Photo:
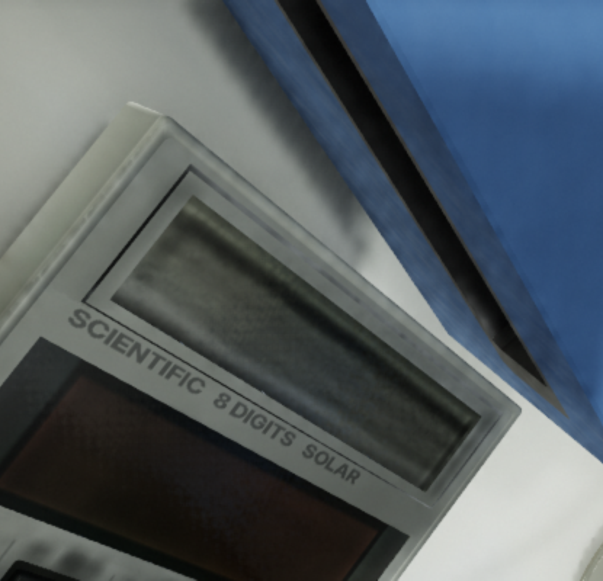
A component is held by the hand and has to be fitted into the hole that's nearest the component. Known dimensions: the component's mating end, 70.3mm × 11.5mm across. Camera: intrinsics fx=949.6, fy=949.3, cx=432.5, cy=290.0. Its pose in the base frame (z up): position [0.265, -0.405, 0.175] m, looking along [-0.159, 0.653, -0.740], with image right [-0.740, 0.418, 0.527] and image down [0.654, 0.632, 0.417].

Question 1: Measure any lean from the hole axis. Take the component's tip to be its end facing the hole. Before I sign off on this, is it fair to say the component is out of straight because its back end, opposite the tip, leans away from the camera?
Yes

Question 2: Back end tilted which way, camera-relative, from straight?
Away from the camera.

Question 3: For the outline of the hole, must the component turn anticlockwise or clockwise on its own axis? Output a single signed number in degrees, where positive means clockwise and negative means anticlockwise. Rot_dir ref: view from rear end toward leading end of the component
-1

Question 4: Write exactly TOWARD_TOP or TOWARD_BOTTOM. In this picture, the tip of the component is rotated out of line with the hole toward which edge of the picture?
TOWARD_TOP

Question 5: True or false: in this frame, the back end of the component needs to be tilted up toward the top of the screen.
True

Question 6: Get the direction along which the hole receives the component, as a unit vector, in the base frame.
[-1.00, 0.00, 0.00]

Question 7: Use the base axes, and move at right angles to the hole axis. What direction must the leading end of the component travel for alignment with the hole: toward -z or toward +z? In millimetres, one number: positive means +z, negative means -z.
-2.4

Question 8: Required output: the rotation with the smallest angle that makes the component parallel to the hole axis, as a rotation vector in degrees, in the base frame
[0, 4, -11]

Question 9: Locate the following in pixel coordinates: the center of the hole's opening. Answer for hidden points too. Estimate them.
(419, 202)

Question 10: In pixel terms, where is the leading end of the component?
(360, 277)

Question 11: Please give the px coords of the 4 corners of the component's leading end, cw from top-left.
(126, 88), (167, 114), (524, 410), (477, 377)

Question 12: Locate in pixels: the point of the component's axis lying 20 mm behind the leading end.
(259, 408)

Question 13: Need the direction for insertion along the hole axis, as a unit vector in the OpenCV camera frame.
[0.74, -0.65, 0.16]

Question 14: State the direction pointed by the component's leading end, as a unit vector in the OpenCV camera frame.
[0.60, -0.79, 0.08]

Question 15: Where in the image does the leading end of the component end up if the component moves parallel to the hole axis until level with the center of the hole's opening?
(433, 214)

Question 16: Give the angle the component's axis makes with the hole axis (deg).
12
